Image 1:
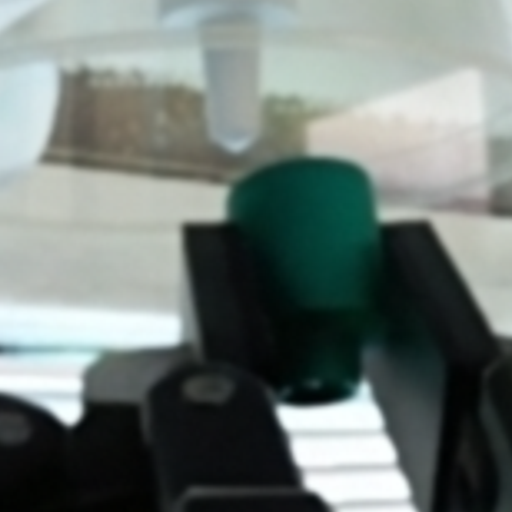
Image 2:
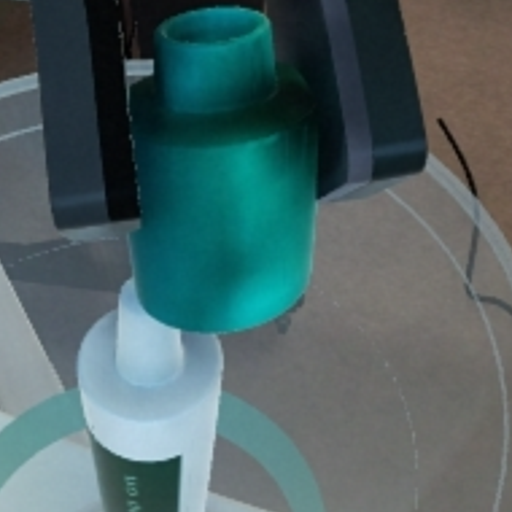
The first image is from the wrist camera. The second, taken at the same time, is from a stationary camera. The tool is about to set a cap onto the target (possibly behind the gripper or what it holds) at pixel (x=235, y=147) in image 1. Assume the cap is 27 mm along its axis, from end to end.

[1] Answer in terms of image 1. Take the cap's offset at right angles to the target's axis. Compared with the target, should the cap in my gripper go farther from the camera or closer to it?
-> It should go closer to the camera.
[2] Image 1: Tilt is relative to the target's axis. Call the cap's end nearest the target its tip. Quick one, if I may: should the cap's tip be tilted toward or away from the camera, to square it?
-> Toward
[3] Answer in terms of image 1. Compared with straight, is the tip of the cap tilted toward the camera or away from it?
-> The tip is tilted 17.1° away from the camera.
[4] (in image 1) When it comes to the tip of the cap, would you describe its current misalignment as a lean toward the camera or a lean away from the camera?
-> Away
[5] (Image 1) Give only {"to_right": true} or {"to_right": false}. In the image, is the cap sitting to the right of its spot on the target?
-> {"to_right": true}
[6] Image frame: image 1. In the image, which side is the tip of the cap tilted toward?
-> Left
